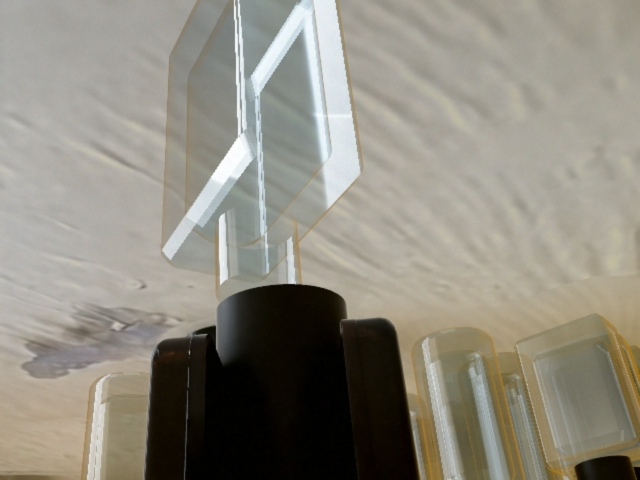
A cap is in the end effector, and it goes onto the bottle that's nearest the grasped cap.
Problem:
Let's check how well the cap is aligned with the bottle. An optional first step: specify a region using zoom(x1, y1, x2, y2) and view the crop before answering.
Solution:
zoom(150, 180, 450, 480)
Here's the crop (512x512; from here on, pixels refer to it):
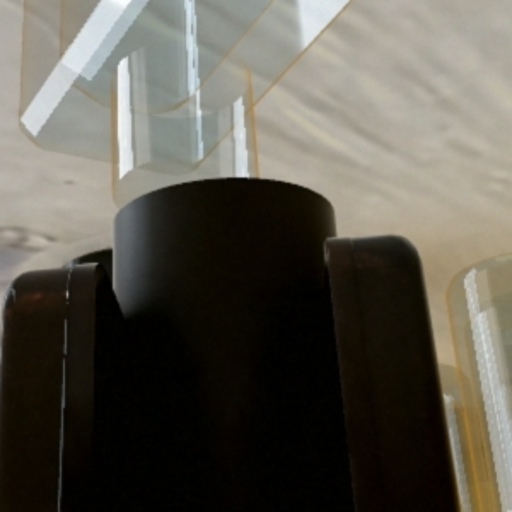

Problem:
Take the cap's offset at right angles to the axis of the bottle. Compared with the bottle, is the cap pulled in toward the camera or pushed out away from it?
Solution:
Pushed out

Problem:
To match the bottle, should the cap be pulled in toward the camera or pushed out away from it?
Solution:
Pulled in

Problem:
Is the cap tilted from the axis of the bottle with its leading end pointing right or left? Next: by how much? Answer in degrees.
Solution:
0 deg
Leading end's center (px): (224, 223)
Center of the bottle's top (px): (186, 193)
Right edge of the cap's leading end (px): (334, 217)
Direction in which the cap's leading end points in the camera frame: [-0.07, -0.88, 0.46]
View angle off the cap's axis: 68 deg
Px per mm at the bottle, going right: 11.9
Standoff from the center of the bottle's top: 1 mm
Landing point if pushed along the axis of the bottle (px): (223, 209)
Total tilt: 5 deg
